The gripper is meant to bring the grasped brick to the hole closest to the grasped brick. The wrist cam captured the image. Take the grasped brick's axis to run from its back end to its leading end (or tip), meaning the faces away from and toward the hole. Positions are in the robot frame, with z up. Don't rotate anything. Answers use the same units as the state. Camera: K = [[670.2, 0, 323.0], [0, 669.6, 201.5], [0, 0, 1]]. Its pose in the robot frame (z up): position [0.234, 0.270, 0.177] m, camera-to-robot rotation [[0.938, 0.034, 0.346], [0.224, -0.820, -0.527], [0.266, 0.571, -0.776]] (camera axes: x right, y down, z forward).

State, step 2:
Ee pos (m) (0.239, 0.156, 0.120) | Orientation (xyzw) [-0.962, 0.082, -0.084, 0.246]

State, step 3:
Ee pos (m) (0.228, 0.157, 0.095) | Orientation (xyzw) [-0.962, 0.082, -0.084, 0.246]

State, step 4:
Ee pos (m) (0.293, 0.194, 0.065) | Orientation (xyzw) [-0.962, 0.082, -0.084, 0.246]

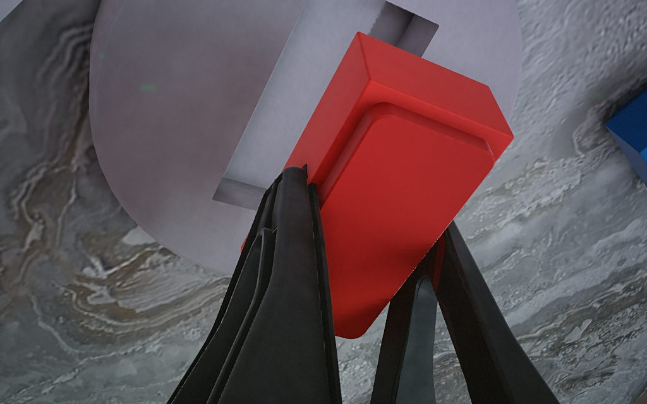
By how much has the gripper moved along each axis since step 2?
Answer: (0.054, 0.038, -0.055)
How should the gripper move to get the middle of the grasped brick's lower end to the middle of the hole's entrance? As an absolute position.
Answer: (0.294, 0.193, 0.034)
